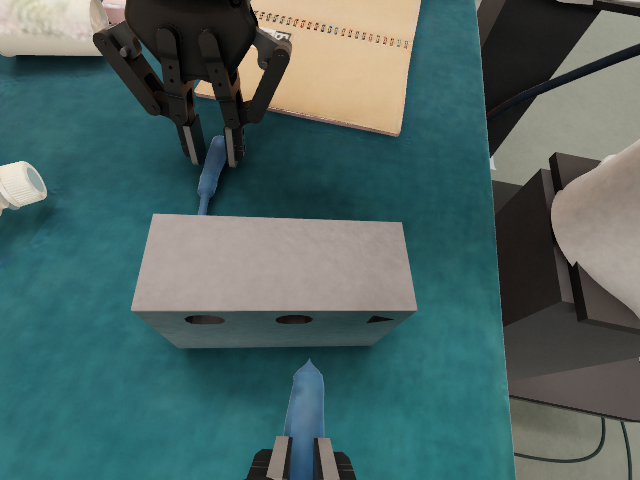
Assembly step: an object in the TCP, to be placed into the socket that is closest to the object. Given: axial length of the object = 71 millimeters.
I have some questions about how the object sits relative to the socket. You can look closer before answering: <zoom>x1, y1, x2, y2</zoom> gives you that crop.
<zoom>200, 220, 460, 480</zoom>
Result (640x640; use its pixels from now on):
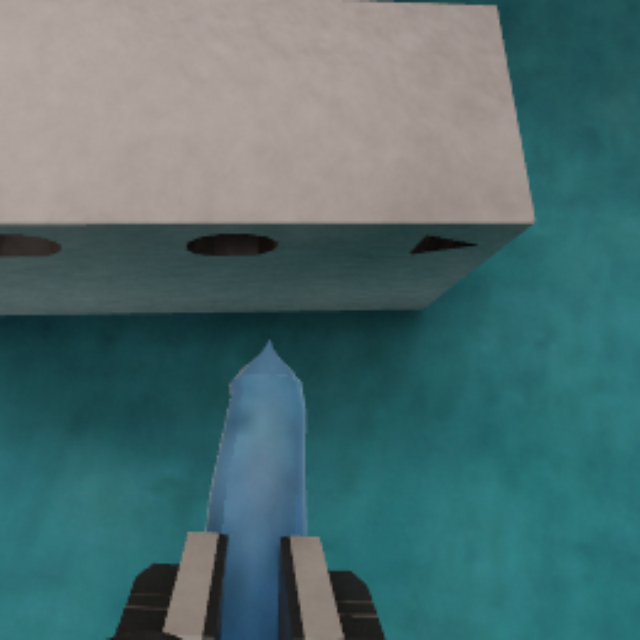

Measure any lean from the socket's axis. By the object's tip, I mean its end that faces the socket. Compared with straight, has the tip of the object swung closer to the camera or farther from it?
farther

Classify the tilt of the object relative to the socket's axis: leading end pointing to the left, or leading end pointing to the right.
right

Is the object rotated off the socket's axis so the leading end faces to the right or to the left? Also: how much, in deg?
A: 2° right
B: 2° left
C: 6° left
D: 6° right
D

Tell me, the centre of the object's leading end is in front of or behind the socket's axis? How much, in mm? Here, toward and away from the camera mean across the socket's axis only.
0 mm

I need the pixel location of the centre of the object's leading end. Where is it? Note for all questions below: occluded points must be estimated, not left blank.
[269, 338]

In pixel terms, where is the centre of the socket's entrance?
[232, 246]

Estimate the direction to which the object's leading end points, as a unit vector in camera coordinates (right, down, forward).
[0.06, -0.80, 0.60]

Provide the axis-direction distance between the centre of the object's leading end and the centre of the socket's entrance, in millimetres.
18

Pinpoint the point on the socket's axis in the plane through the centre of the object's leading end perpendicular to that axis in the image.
[232, 339]

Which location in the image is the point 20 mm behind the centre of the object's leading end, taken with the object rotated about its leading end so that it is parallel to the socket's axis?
[272, 451]

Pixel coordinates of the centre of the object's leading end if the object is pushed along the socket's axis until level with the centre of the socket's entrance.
[267, 245]
